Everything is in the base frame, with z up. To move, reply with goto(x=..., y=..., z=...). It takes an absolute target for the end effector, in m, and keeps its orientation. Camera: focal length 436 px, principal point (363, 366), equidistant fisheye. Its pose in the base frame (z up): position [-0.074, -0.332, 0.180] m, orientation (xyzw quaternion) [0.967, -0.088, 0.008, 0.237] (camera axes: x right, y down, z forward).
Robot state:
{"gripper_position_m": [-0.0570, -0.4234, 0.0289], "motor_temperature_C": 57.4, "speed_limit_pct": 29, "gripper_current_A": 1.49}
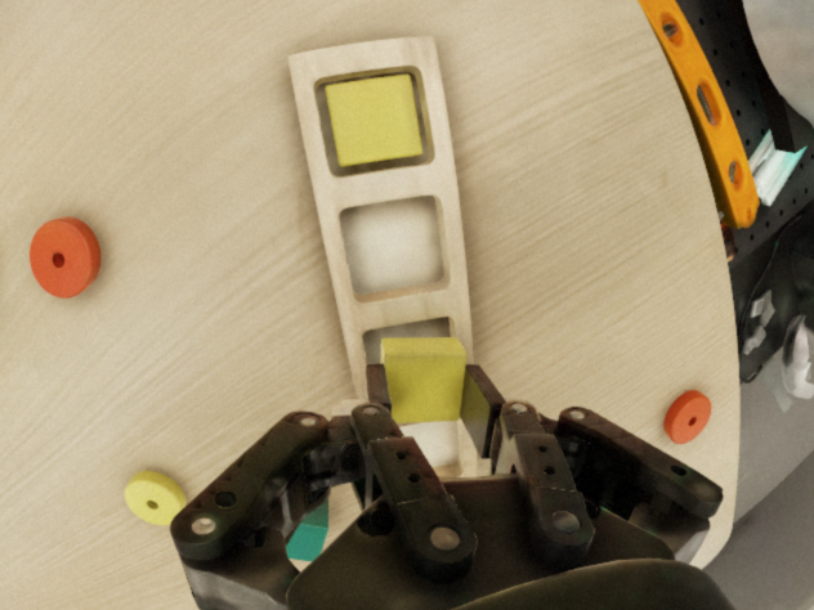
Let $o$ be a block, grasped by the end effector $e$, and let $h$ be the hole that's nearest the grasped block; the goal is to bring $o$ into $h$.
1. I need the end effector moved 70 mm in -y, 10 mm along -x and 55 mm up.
goto(x=-0.0670, y=-0.4934, z=0.0839)

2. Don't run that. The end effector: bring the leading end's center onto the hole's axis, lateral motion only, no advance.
goto(x=-0.0580, y=-0.4226, z=0.0289)
